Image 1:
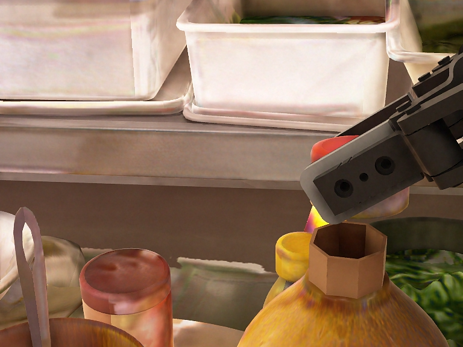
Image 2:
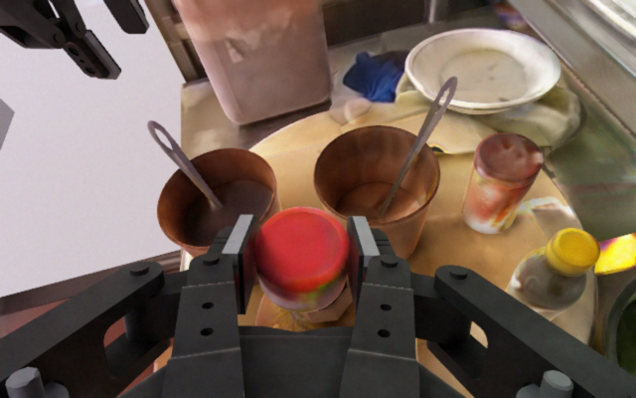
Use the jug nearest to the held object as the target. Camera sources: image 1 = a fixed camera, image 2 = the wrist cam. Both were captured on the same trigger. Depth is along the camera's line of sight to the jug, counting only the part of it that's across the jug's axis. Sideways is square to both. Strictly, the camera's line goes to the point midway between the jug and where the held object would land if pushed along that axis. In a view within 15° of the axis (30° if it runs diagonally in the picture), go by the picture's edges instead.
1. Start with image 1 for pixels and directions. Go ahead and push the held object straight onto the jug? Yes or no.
No. Swing the held object's tail end 10° closer to the camera, pivoting on its leading end. Move the held object 3 mm left and 4 mm farther from the camera. Then push it straight on.
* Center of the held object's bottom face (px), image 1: (358, 203)
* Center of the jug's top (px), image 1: (348, 239)
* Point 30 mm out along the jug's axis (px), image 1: (351, 169)
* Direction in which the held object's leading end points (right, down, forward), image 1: [0.02, 0.96, 0.29]
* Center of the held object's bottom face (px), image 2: (302, 271)
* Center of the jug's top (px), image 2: (317, 279)
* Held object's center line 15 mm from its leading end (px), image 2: (302, 252)
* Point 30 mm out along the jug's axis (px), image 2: (306, 248)
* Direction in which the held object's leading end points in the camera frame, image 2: [-0.03, 0.61, 0.79]
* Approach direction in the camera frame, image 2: [0.14, 0.56, 0.81]
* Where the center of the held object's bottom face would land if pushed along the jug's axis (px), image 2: (309, 288)
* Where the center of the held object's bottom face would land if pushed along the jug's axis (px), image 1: (356, 246)

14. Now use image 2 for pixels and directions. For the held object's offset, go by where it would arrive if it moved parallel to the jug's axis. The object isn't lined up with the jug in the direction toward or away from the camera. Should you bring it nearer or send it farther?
Farther

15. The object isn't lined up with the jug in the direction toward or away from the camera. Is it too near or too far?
Too near
